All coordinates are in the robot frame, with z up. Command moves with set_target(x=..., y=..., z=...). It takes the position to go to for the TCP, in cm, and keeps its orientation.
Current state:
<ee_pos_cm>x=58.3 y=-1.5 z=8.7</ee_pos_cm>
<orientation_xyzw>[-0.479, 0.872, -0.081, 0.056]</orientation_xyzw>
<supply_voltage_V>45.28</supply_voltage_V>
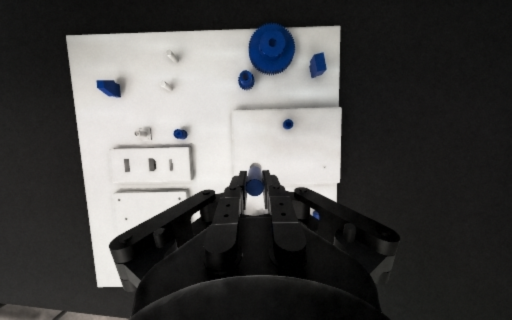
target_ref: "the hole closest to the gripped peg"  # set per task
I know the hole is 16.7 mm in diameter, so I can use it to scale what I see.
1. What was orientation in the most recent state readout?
[-0.479, 0.872, -0.081, 0.056]

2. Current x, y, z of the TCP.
x=58.3 y=-1.5 z=8.7

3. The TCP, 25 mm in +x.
set_target(x=60.8, y=-1.5, z=8.7)
